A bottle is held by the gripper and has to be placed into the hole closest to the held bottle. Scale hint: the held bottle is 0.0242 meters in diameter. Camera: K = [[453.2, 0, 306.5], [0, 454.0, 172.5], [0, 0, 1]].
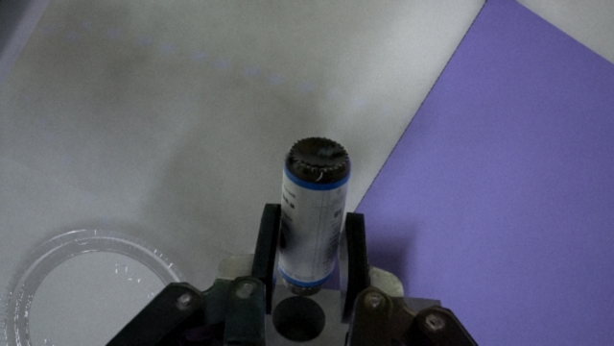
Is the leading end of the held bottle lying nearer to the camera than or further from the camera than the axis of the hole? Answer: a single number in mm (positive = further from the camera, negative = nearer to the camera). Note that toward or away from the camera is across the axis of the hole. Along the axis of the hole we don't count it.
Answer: +4
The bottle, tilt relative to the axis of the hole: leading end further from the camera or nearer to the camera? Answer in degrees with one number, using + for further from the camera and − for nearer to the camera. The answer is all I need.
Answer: +2.0
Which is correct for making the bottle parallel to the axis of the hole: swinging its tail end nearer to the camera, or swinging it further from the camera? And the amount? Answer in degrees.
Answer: further, 2.0 degrees
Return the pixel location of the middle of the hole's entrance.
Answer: [299, 317]
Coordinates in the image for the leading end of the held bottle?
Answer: [303, 279]
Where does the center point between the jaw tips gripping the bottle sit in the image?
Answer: [310, 224]
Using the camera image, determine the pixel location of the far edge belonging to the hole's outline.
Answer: [301, 296]
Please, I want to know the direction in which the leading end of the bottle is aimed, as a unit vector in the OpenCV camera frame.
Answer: [-0.08, 0.78, 0.63]
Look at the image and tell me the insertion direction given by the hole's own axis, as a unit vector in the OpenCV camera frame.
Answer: [-0.09, 0.80, 0.60]
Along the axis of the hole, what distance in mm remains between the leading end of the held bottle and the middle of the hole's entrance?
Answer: 23 mm
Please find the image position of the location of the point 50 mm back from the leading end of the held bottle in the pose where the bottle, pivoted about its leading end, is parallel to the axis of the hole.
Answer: [315, 192]
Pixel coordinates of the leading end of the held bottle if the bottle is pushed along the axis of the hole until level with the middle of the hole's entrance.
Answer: [299, 311]
